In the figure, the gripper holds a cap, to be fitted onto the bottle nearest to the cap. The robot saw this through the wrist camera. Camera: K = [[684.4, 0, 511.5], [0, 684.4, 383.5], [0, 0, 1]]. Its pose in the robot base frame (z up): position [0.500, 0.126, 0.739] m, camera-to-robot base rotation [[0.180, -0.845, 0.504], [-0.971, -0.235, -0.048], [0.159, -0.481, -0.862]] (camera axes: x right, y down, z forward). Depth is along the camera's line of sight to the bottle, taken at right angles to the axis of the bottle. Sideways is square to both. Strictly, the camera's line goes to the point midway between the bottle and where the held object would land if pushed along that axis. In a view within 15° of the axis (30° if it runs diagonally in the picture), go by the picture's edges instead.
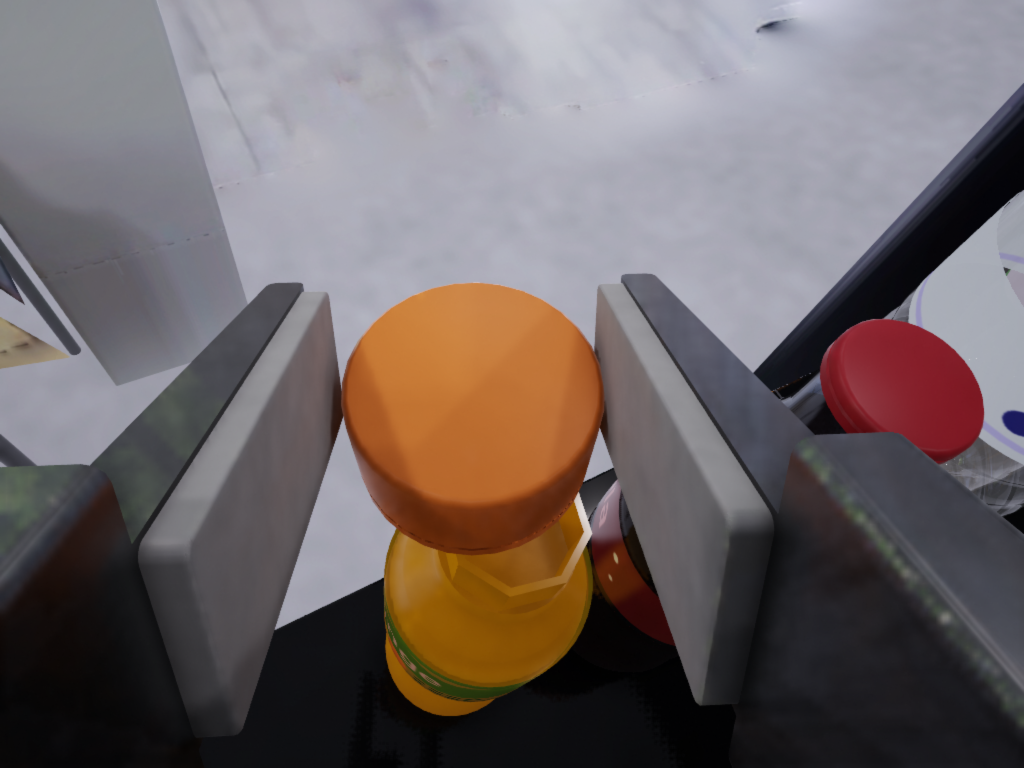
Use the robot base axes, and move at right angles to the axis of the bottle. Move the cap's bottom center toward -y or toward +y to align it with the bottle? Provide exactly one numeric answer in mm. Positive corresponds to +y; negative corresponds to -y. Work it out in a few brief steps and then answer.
Move to the right ≈ 11.2 mm, along [-0.17, -0.99, 0.00]
Move away from the viewer ≈ 2.7 mm, along [0.99, -0.17, 0.00]
y: 11.2 × -0.99 + 2.7 × -0.17 = -11.5 mm
Answer: -11.5
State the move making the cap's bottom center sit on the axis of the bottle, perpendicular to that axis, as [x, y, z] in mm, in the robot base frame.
[0.7, -11.5, 0.0]
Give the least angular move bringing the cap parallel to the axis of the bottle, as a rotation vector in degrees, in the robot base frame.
[7, 0, 0]
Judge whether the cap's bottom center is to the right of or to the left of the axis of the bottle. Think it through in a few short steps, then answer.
Bottom at [474, 444], bottle at [519, 520]
Gap along the axis ≈ 29.2 mm
Pushed straight on, it lands at [456, 510]
Its miss has a component of 62.2 px to the left
Scale that way ≈ 5.55 px/mm
Offset = 62.2 / 5.55 = 11.2 mm
Answer: left
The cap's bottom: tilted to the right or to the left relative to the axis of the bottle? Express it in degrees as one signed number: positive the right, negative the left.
+7
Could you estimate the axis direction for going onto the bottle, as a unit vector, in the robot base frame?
[0.00, 0.00, -1.00]
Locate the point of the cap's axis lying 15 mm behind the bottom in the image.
[474, 391]
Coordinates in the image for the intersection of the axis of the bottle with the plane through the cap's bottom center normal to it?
[553, 458]
